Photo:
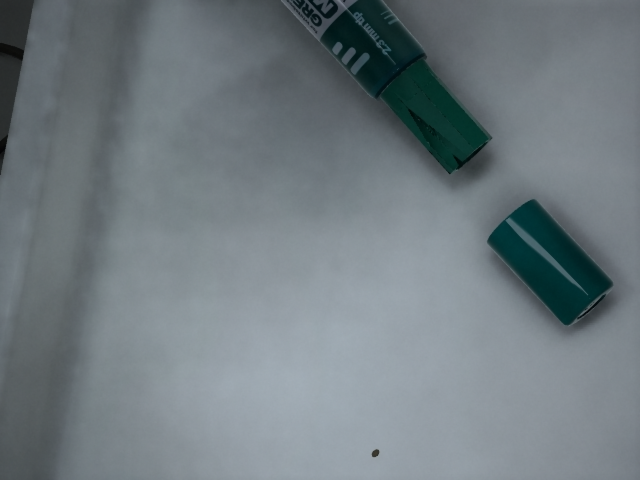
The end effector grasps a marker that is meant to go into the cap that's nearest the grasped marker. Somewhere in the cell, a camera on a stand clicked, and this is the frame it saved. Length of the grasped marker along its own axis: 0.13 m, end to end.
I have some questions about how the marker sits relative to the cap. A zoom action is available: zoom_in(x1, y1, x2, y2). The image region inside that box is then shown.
zoom_in(330, 0, 620, 290)
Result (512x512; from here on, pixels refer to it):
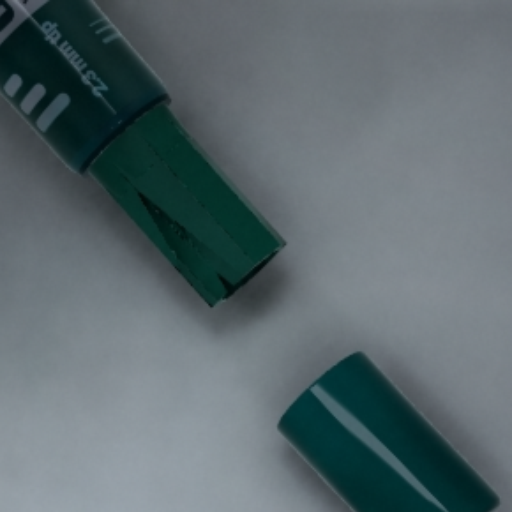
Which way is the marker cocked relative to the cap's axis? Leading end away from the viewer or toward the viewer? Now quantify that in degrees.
away, 9°
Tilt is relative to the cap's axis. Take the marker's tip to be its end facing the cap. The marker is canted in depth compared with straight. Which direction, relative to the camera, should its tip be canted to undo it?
Toward the camera
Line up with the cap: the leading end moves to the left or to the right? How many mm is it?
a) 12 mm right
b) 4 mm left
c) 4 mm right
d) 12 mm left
b
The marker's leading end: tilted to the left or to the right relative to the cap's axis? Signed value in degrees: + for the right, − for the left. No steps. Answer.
-1
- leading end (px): [249, 275]
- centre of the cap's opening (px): [320, 390]
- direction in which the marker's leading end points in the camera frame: [0.65, 0.75, -0.10]
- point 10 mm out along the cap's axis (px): [276, 343]
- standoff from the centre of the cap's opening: 20 mm
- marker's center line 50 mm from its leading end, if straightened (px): [38, 51]
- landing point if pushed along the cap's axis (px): [338, 370]
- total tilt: 9°
